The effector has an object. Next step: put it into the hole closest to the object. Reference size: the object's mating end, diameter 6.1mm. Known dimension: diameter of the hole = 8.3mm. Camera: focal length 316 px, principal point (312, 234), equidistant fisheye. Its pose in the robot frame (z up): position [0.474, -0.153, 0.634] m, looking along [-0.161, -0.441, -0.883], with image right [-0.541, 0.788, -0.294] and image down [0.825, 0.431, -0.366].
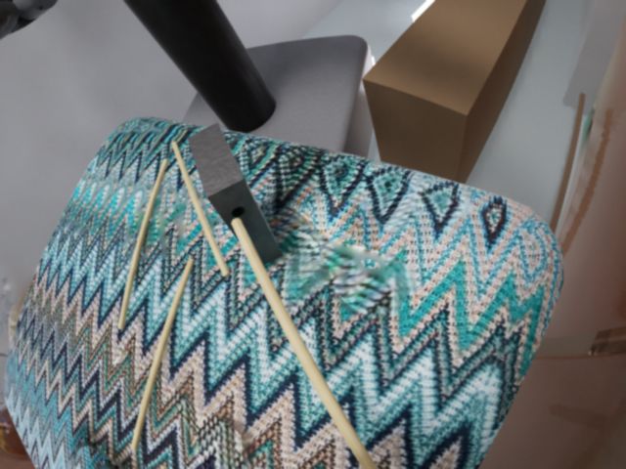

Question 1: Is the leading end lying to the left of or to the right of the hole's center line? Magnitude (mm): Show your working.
Leading end at (235, 220), hole at (238, 212)
Gap along the axis ≈ 6.1 mm
Pushed straight in, it lands at (232, 212)
Its miss has a component of 5.9 px to the left
Scale that way ≈ 1.71 px/mm
Offset = 5.9 / 1.71 = 3.5 mm
Answer: left, 3.5 mm

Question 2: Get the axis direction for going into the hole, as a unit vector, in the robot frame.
[-0.47, -0.88, 0.00]

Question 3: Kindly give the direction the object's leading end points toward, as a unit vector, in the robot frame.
[-0.47, -0.86, 0.17]

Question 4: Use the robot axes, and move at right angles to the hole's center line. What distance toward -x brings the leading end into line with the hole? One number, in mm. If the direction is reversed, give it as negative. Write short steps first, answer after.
Move to the right ≈ 3.4 mm, along [-0.84, 0.45, -0.29]
Move further from the camera ≈ 2.1 mm, along [0.26, -0.14, -0.96]
x: 3.4 × -0.84 + 2.1 × 0.26 = -2.3 mm
Answer: 2.3

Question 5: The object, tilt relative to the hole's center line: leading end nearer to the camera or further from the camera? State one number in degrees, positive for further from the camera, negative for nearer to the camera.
-10

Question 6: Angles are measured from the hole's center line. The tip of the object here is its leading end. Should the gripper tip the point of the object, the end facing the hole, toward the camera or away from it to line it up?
Away from it

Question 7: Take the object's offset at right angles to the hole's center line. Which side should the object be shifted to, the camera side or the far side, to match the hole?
The far side, 2.1 mm.

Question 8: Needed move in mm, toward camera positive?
-2.1 mm

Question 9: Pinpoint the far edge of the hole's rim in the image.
(239, 216)

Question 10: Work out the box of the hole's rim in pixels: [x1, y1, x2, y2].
[231, 207, 245, 216]

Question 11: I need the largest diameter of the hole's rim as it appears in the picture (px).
14 px

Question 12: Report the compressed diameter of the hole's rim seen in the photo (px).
9 px

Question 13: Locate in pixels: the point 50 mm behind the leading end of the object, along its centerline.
(273, 298)

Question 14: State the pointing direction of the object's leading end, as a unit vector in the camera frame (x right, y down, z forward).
[-0.47, -0.83, 0.30]

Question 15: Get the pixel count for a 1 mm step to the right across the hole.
1.7

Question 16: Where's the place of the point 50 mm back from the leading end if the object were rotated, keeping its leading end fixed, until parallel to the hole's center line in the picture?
(267, 296)

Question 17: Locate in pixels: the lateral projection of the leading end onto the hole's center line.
(241, 219)
